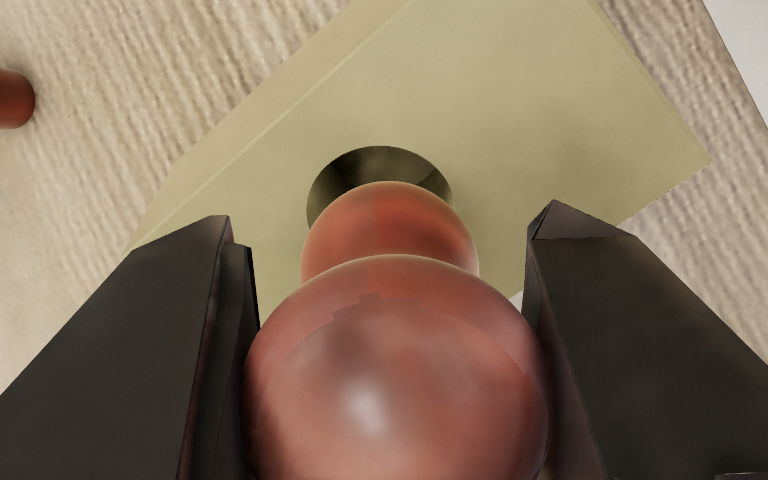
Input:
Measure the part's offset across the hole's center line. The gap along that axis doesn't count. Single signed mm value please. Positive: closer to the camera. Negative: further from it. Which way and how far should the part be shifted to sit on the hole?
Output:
-5.0

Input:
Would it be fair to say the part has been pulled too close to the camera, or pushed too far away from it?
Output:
pulled

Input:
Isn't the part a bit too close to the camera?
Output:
Yes

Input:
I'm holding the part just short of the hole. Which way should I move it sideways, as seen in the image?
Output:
Left.

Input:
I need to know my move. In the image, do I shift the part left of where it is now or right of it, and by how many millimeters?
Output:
Left of it, 1.5 mm

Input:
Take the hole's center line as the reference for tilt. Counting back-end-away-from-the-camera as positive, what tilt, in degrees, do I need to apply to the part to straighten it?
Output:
16 degrees

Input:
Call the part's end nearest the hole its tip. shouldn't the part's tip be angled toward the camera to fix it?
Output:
yes
